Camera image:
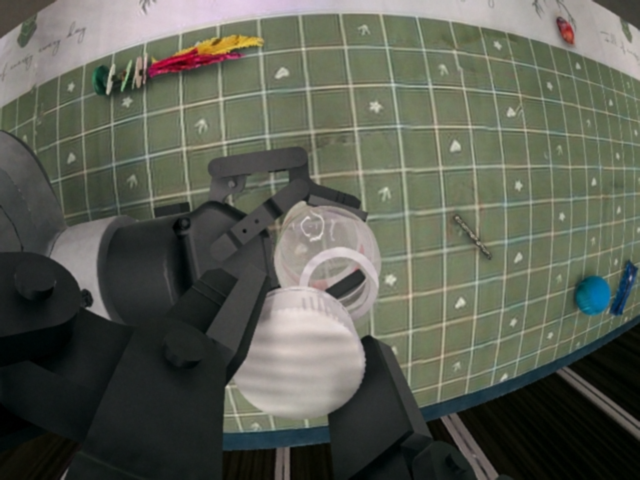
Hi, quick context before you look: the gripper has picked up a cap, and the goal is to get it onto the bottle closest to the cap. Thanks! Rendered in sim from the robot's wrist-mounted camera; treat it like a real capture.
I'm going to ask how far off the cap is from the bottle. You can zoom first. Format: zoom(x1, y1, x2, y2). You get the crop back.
zoom(110, 150, 420, 460)
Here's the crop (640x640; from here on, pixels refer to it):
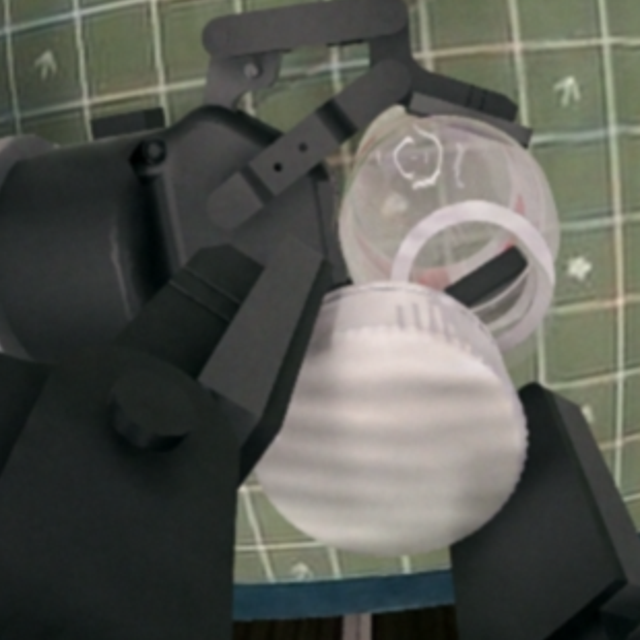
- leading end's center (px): (386, 392)
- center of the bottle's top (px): (473, 284)
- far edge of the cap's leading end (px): (414, 484)
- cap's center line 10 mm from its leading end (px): (387, 431)
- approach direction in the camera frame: [-0.08, -0.16, 0.98]
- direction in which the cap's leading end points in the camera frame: [-0.08, -0.16, 0.98]
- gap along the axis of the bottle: 43.6 mm
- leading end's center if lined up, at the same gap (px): (520, 384)
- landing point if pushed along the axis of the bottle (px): (383, 288)
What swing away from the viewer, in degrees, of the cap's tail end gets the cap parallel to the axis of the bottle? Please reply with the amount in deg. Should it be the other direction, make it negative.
0
